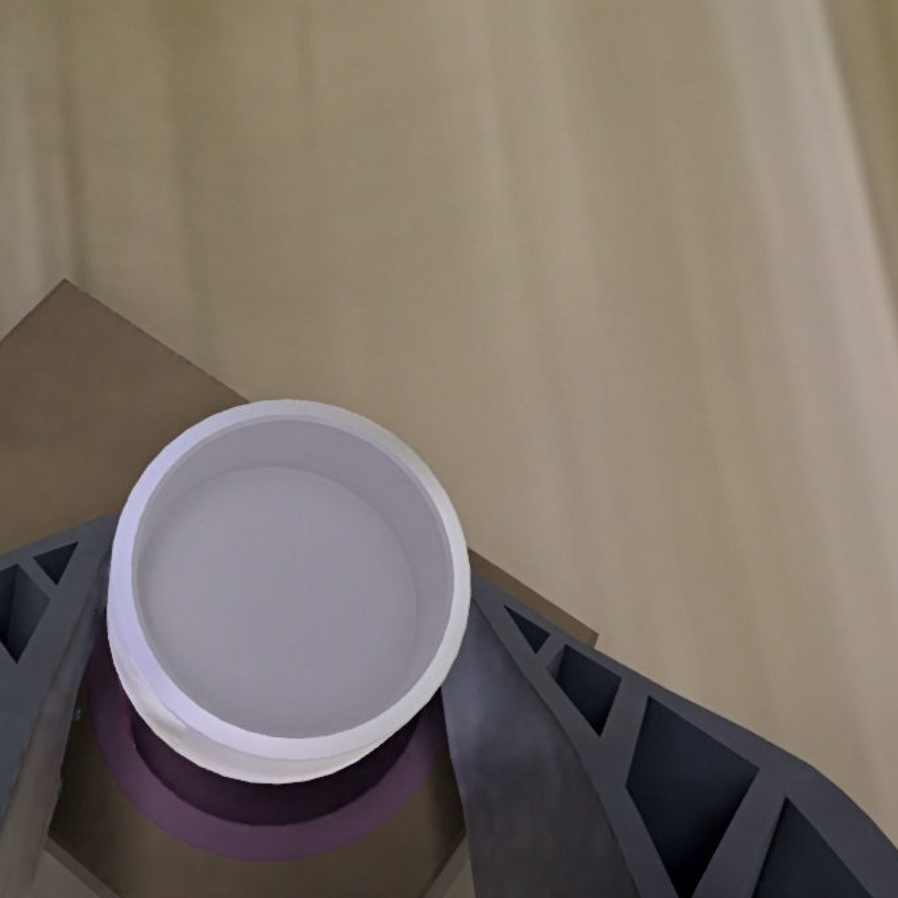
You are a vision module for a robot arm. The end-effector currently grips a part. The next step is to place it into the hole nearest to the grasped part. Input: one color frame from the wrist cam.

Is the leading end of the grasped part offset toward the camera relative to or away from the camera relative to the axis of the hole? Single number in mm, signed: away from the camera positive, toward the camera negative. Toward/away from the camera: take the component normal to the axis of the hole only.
-3.0

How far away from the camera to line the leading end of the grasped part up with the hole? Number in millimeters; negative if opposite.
3.0

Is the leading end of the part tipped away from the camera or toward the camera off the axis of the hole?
away

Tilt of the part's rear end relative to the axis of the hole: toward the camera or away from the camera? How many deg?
toward, 10°

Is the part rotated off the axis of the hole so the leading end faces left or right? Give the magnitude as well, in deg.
left, 9°

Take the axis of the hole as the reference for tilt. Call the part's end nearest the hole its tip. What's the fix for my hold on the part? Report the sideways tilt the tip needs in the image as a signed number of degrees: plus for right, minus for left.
9°

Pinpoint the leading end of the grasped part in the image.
(272, 611)

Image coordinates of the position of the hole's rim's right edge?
(424, 638)

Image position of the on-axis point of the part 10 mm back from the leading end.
(287, 582)

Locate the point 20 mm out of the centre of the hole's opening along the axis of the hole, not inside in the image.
(260, 581)

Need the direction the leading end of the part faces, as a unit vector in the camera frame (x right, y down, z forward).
[-0.16, 0.46, 0.88]

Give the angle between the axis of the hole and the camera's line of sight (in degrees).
20°

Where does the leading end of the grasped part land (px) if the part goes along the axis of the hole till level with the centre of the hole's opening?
(284, 693)
